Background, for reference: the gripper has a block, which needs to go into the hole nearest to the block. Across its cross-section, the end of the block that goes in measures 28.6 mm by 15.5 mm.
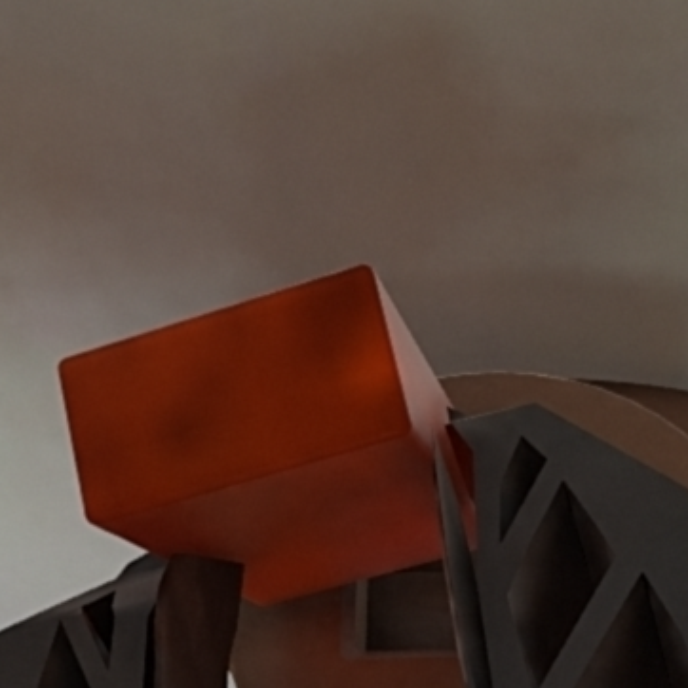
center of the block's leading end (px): (362, 516)
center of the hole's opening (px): (486, 586)
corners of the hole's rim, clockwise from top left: (359, 526), (617, 521), (625, 651), (354, 651)
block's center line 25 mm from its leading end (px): (317, 472)
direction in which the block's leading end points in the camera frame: [0.33, 0.20, 0.92]
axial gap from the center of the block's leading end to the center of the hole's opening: 0.0065 m
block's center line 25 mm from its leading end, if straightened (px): (339, 392)
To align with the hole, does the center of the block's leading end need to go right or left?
right
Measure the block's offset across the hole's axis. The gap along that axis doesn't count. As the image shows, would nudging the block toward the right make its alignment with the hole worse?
No
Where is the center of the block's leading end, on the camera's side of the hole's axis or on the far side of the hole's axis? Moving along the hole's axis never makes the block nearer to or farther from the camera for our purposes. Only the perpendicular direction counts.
far side
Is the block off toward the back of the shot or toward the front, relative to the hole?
Toward the back
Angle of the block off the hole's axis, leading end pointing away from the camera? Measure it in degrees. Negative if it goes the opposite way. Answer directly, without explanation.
20.1
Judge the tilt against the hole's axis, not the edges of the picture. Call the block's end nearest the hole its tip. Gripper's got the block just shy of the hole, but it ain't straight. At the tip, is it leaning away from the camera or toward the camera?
Away
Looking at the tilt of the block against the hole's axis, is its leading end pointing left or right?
right
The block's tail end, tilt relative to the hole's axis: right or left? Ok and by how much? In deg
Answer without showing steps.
7.1° left
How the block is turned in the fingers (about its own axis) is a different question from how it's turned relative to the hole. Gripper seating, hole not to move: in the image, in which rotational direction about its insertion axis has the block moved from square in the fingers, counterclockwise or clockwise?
Counterclockwise
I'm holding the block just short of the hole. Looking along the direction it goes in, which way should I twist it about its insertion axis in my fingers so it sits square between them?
Clockwise
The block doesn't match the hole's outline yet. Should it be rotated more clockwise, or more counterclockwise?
It should be rotated more clockwise.
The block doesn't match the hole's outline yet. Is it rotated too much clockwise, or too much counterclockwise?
It's rotated too much counterclockwise.
